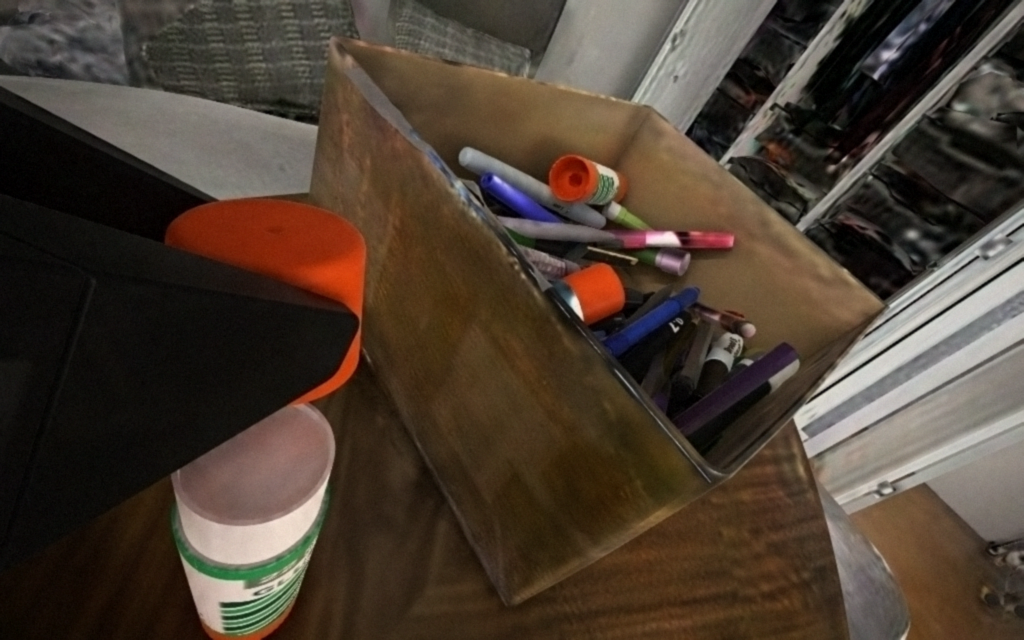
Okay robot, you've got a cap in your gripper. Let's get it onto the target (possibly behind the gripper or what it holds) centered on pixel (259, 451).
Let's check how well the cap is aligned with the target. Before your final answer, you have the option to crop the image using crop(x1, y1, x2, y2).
crop(0, 160, 460, 620)
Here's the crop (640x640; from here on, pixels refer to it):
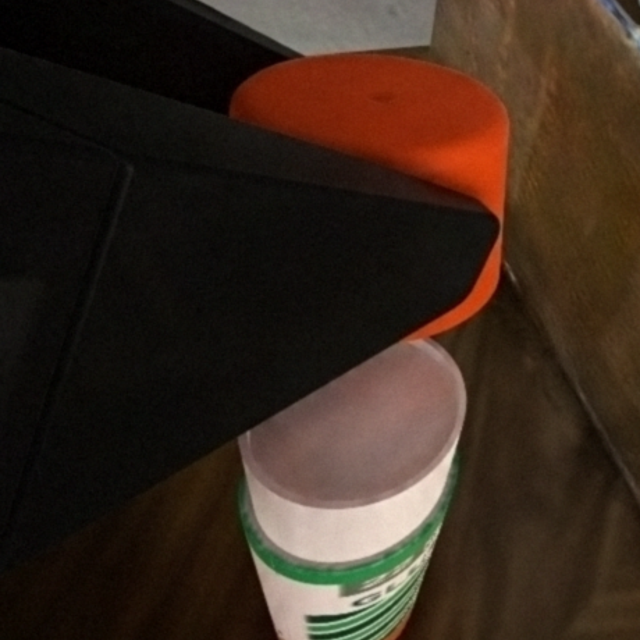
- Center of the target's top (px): (361, 405)
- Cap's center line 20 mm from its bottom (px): (382, 125)
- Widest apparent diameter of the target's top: 235 px
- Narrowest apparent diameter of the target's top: 182 px
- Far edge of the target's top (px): (368, 320)
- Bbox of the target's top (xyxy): [236, 321, 466, 509]
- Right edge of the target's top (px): (467, 399)
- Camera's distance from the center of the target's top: 8.4 cm
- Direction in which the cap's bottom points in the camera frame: [-0.24, 0.82, 0.52]
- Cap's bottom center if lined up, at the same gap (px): (363, 375)
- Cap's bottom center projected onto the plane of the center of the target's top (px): (385, 304)
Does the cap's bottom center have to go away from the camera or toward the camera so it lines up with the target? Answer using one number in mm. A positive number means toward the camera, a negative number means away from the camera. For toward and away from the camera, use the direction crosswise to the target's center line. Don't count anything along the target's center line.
14.1
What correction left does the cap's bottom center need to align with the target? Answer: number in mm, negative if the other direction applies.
1.8
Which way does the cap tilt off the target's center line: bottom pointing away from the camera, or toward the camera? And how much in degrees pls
Toward, 15°
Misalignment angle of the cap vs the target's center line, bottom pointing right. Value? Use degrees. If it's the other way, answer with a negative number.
5
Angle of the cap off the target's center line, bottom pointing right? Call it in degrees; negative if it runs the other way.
5
